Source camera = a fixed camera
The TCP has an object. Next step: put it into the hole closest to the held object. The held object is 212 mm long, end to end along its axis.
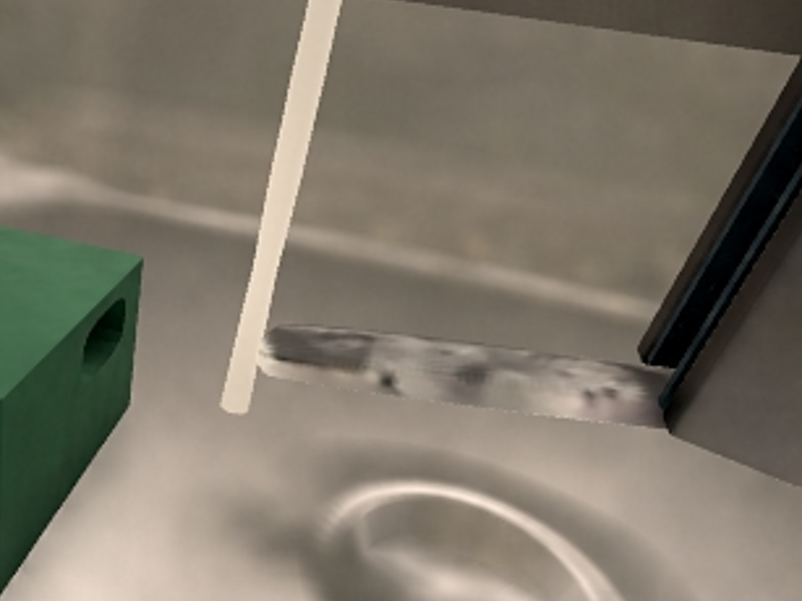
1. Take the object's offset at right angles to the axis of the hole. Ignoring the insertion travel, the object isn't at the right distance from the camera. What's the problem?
It's too far from the camera.
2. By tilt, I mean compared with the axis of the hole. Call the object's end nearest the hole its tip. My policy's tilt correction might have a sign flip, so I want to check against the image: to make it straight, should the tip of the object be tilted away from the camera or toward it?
The tip should be tilted toward the camera.
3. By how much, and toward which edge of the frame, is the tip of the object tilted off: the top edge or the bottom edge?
5° toward the bottom edge
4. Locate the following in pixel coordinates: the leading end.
[263, 346]
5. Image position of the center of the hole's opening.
[104, 338]
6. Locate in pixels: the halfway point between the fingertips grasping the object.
[711, 407]
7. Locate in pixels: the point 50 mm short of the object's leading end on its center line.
[529, 380]
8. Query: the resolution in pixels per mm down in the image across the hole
5.2
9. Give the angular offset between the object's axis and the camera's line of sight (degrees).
74 degrees
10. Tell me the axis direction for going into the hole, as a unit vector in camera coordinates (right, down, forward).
[-0.97, -0.19, 0.18]
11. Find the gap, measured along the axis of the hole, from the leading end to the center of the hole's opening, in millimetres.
29.5 mm
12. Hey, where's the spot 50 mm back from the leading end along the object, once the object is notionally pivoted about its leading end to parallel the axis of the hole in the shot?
[519, 405]
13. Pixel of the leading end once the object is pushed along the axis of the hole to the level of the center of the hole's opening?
[126, 314]
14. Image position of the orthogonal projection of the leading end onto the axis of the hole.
[251, 373]
